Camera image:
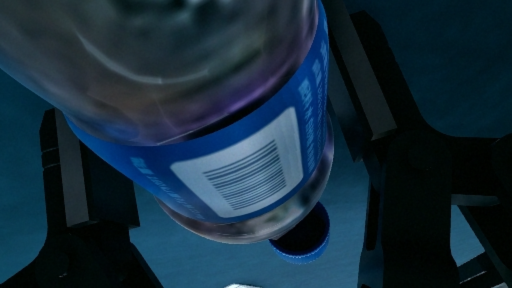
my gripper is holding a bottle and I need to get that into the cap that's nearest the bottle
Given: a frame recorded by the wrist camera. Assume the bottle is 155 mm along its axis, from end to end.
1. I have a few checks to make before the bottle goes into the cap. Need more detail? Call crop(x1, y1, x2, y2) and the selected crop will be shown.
crop(140, 58, 370, 288)
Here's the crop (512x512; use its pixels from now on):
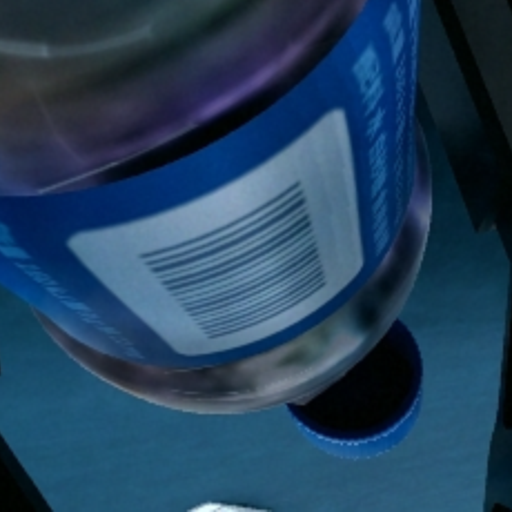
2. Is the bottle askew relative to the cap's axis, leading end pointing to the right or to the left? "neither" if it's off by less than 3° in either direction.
neither
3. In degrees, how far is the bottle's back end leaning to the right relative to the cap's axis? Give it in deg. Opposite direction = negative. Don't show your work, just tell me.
-1.4
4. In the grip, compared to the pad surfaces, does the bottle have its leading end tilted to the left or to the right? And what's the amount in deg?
Right, 0.5°
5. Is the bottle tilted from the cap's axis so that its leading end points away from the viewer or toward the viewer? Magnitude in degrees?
Away, 1.2°
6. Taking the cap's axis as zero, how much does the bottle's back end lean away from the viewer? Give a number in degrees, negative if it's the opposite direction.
-1.2
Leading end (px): (290, 342)
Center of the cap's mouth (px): (348, 367)
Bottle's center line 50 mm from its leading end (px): (232, 223)
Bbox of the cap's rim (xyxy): [285, 308, 412, 430]
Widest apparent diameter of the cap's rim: 128 px
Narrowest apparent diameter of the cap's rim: 121 px
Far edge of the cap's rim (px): (328, 311)
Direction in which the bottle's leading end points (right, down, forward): [0.20, 0.50, 0.84]
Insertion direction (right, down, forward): [0.18, 0.52, 0.83]
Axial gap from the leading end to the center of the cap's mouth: 16.8 mm
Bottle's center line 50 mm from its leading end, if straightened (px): (238, 215)
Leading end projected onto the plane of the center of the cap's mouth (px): (302, 371)
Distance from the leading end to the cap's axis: 9.8 mm
